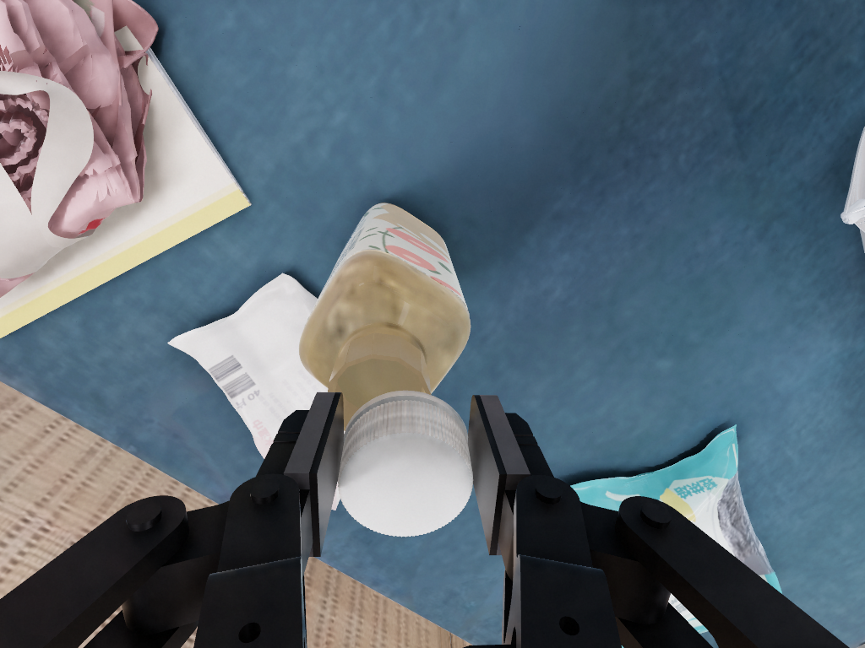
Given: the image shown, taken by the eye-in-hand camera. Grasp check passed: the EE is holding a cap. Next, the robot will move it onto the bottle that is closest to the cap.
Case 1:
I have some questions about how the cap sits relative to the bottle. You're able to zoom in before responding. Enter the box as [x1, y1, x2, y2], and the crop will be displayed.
[310, 310, 560, 560]
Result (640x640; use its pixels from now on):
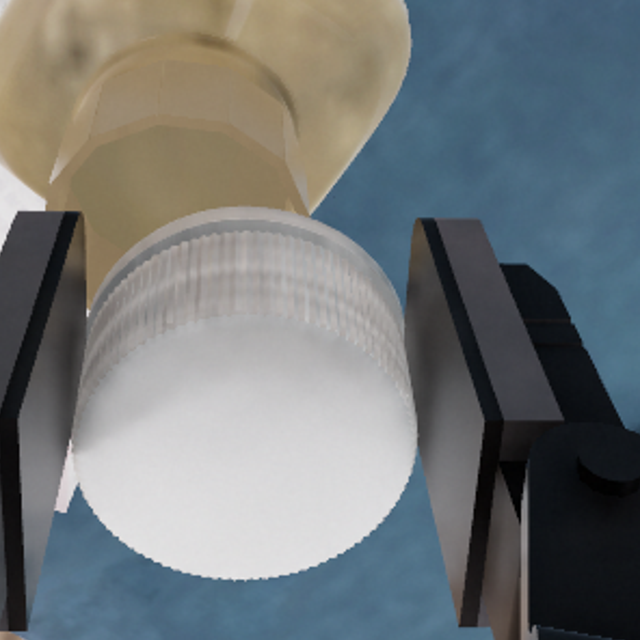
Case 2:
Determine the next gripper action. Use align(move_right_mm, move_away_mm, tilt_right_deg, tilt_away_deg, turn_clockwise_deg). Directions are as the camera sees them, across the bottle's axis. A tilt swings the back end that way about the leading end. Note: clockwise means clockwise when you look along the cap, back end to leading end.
align(-8.9, -10.4, 0, 1, 0)
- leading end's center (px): (245, 343)
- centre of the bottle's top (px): (176, 232)
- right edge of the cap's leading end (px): (403, 347)
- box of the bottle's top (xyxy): [42, 114, 308, 339]
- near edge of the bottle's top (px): (179, 114)
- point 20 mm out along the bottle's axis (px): (165, 337)
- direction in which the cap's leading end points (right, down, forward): [-0.06, -0.37, 0.93]
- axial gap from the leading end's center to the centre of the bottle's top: 8 mm
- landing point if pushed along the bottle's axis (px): (245, 305)
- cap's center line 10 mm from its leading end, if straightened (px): (245, 401)
